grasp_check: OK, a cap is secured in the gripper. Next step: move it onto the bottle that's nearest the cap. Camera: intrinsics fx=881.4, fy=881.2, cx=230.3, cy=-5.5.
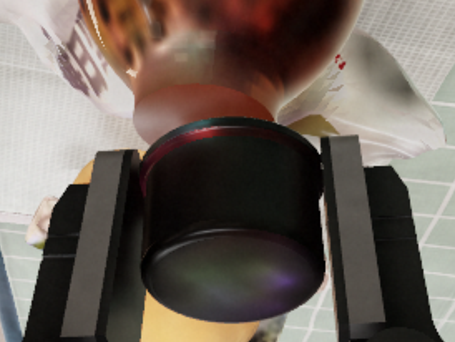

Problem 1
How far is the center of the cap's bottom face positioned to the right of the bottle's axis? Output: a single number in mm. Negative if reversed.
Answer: 5.8

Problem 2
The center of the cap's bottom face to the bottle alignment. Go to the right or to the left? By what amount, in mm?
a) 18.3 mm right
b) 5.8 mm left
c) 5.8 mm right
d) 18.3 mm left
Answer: b

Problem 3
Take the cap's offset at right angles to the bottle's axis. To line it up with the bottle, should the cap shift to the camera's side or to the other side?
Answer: the camera's side

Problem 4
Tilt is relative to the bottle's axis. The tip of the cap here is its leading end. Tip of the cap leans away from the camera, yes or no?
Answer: Yes

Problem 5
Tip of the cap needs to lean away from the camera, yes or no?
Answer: No
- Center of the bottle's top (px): (204, 126)
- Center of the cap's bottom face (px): (231, 175)
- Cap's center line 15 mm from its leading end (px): (232, 249)
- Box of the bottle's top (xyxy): [132, 83, 276, 163]
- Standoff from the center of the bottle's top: 7.6 mm
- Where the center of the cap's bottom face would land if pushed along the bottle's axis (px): (234, 139)
